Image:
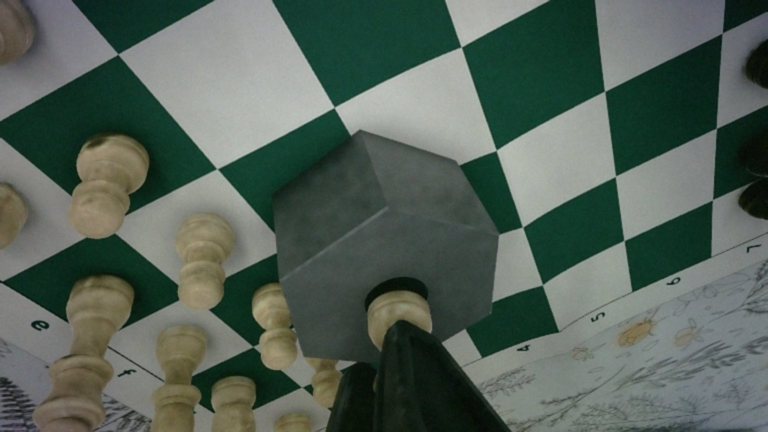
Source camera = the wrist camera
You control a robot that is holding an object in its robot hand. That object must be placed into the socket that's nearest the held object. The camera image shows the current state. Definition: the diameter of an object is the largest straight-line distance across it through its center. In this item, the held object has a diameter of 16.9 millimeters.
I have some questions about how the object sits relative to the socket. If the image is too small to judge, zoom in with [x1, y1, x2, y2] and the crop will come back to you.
[310, 240, 440, 370]
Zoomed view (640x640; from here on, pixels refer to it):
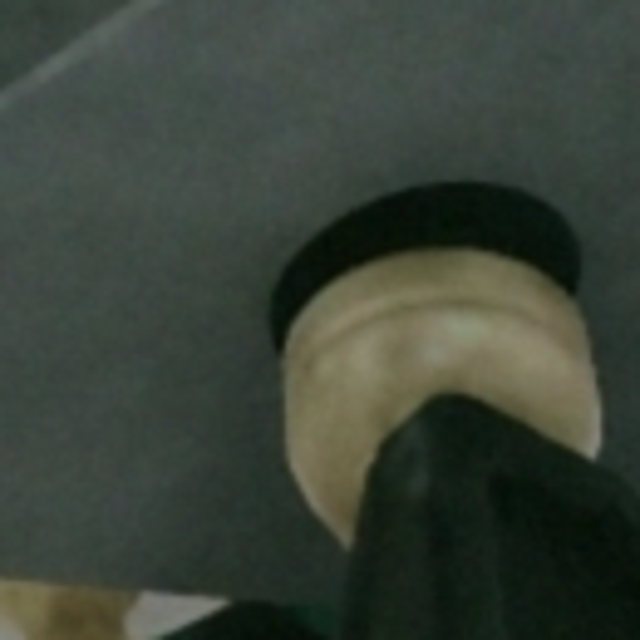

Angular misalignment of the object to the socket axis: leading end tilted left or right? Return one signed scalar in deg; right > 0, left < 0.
8

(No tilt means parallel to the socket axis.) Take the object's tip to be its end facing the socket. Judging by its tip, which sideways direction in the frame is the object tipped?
Right
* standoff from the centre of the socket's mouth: 2.2 mm
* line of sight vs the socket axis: 51 degrees
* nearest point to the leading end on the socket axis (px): [435, 325]
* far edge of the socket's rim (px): [455, 388]
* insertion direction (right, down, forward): [-0.22, -0.63, 0.75]
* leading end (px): [435, 354]

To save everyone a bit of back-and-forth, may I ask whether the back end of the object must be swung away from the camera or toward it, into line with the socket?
Away

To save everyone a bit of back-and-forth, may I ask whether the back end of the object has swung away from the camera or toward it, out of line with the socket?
Toward

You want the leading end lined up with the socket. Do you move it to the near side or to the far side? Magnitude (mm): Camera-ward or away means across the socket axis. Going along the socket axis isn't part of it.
2.4 mm to the near side
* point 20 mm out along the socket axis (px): [521, 599]
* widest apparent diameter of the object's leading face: 305 px
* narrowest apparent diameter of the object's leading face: 214 px
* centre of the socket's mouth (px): [426, 294]
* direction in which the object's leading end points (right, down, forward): [-0.05, -0.57, 0.82]
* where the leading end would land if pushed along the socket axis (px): [426, 323]
